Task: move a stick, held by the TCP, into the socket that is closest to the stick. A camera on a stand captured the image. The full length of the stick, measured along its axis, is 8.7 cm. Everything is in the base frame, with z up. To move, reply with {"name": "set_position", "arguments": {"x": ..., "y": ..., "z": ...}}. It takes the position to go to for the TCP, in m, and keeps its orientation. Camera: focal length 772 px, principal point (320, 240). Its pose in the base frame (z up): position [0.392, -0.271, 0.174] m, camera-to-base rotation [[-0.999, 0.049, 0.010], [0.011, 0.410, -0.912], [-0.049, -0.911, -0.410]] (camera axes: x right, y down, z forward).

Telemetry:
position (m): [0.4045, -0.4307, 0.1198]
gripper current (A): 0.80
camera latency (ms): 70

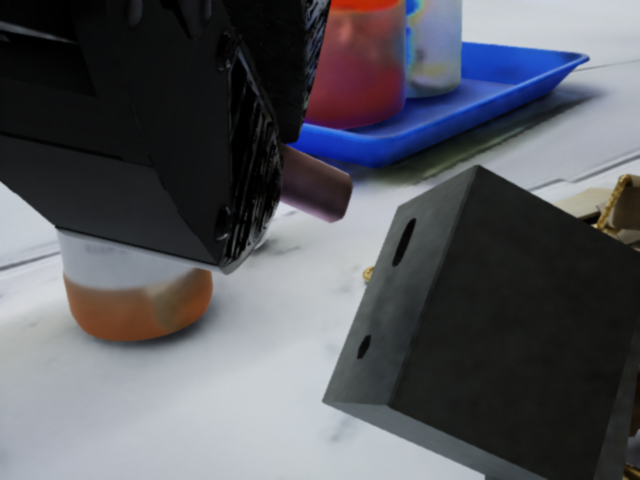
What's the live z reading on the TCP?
0.1198
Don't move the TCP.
{"name": "set_position", "arguments": {"x": 0.4045, "y": -0.4307, "z": 0.1198}}
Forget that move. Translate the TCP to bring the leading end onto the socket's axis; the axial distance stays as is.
{"name": "set_position", "arguments": {"x": 0.4057, "y": -0.4307, "z": 0.1178}}
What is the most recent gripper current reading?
0.80 A
